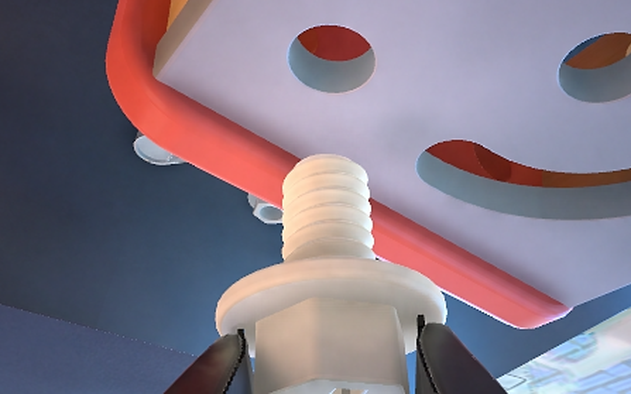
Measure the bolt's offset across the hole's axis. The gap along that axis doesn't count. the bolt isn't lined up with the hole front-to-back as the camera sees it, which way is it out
back, away from the camera
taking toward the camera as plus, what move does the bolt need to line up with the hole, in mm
+8.4 mm
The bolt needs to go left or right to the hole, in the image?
Left
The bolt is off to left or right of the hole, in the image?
Right
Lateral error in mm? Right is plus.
1.6 mm
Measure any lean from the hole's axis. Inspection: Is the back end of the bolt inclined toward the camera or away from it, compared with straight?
The back end is inclined 2.5° away from the camera.
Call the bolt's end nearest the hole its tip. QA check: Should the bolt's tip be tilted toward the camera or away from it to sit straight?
The tip should be tilted 2.5° away from the camera.
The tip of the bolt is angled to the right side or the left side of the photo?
It is angled to the left side.
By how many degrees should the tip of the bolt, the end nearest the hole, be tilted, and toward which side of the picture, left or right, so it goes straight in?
7.1° to the right
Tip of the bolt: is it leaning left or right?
Left.
